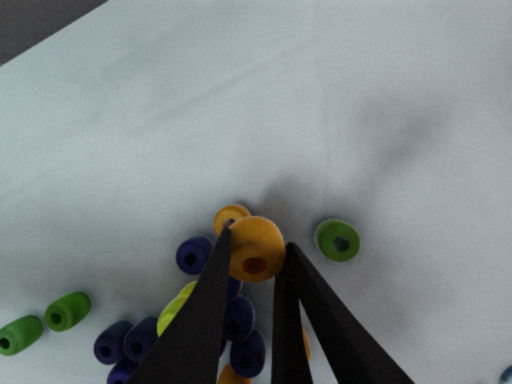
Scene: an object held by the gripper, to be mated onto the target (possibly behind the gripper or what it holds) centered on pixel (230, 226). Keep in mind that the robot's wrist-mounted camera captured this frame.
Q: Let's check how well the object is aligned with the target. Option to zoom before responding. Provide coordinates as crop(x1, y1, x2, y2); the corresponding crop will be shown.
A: crop(190, 170, 350, 330)
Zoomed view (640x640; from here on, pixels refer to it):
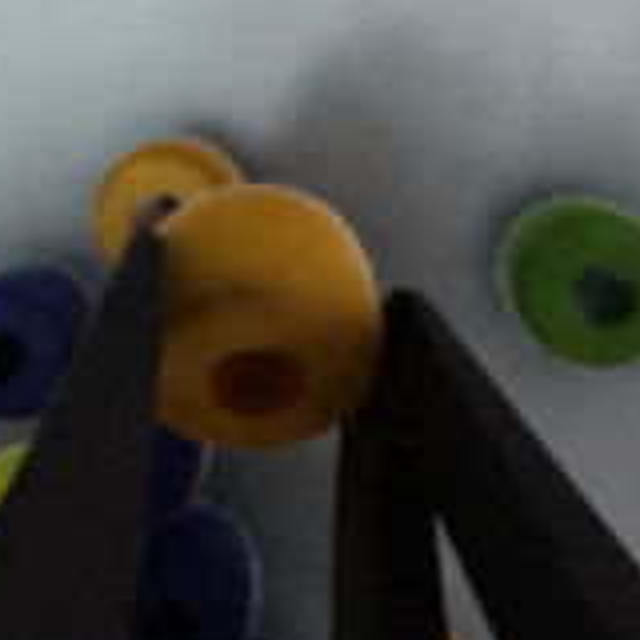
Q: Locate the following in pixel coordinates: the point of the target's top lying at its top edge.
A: (160, 153)
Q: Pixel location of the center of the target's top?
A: (160, 224)
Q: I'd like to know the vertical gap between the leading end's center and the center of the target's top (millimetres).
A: 31 mm
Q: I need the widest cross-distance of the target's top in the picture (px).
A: 141 px
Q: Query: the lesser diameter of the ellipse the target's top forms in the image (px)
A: 134 px
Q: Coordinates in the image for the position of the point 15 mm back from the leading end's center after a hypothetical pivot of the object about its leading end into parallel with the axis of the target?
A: (233, 300)
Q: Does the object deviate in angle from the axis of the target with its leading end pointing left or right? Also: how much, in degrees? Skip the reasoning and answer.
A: Left, 8°
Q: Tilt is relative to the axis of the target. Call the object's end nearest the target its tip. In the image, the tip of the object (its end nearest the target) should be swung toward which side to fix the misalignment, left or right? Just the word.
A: right
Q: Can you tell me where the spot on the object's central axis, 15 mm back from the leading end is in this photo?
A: (255, 356)
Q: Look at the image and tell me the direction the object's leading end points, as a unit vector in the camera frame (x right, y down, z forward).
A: [-0.05, -0.49, 0.87]
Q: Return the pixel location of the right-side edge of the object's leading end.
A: (351, 250)
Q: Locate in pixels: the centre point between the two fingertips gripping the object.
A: (262, 294)
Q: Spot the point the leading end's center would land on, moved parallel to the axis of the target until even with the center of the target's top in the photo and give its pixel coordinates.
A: (274, 202)
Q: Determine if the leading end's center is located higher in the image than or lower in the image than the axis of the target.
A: Higher
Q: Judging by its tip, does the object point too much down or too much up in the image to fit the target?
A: up
